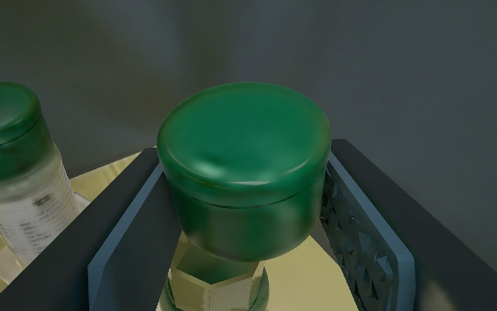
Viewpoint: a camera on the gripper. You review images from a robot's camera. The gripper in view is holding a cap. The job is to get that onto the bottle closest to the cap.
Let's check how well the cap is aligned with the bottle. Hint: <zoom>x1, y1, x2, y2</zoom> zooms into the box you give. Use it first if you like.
<zoom>70, 31, 350, 311</zoom>
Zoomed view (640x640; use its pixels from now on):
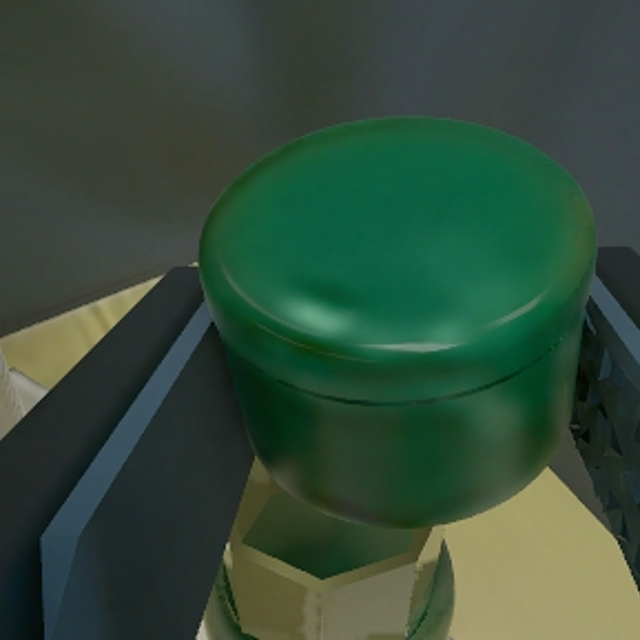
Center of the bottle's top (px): (331,476)
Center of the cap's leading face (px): (407,387)
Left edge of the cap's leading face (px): (246,391)
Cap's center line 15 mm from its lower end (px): (400,281)
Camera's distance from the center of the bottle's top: 10.3 cm
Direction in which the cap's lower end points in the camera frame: [0.05, 0.75, 0.66]
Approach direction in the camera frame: [-0.07, 0.72, 0.69]
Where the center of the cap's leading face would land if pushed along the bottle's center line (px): (397,479)
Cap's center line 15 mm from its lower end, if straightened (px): (419,285)

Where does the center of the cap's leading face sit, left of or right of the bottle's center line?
Right

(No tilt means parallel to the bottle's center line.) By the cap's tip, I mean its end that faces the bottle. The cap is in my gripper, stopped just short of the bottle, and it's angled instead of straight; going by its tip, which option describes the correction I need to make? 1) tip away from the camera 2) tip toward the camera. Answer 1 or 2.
1

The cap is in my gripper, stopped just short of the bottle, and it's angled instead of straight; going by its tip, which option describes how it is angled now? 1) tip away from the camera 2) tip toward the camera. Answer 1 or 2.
2

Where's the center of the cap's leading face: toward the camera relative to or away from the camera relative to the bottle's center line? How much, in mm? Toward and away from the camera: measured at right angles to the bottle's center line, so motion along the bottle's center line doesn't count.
0.2 mm away

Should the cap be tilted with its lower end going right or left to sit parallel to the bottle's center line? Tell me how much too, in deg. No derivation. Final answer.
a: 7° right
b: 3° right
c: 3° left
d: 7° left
d

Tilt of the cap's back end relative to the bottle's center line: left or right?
Left
